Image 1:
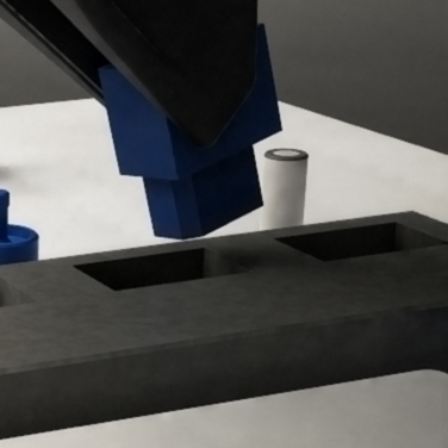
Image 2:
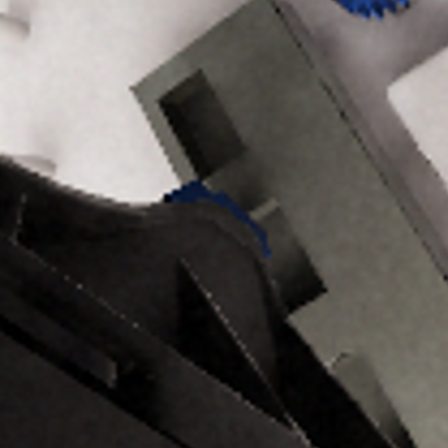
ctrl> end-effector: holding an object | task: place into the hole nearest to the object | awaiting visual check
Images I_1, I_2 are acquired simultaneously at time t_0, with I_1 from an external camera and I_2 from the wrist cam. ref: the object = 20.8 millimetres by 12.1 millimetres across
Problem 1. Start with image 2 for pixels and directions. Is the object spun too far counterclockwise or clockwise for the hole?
Counterclockwise

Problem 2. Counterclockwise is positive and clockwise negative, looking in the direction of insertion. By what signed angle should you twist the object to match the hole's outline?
-14°

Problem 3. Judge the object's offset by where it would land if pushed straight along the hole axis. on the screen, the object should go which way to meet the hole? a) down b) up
a

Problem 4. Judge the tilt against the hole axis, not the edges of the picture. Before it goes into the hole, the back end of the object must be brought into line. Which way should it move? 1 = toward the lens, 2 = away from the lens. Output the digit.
2

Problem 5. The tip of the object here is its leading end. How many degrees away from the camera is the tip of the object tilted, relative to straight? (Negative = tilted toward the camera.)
2°

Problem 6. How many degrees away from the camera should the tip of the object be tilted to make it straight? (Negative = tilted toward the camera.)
-2°

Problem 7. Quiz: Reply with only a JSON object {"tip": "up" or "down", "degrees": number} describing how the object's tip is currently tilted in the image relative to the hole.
{"tip": "up", "degrees": 13}

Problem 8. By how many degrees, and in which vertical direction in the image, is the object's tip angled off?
13° up

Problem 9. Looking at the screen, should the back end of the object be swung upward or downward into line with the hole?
upward

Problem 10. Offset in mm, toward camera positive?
-7 mm

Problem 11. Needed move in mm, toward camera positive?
7 mm

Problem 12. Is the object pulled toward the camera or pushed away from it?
pushed
